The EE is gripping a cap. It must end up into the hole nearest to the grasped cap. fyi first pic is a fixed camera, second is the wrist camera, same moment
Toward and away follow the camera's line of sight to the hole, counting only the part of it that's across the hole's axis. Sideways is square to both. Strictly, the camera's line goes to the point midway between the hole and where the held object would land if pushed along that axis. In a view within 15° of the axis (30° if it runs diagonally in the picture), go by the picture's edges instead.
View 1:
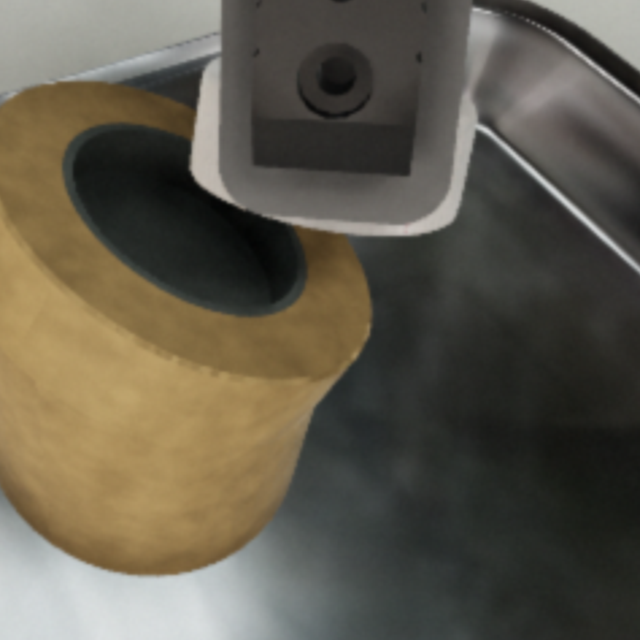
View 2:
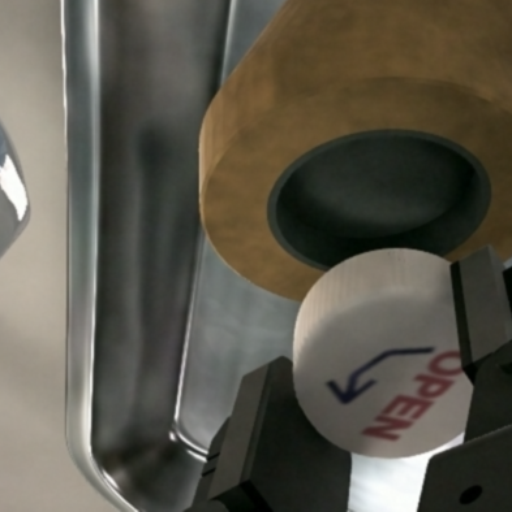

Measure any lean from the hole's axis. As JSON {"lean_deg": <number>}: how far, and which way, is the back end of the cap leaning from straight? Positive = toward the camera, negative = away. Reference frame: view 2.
{"lean_deg": 25}
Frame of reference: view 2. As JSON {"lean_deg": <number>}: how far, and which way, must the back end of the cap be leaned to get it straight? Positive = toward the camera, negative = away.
{"lean_deg": -25}
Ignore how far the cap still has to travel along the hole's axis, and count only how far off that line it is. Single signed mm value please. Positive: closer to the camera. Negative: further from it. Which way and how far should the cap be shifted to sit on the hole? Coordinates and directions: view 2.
13
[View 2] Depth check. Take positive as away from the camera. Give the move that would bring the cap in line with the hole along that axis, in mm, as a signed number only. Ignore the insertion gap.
-13
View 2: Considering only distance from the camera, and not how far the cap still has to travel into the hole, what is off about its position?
It is too far from the camera
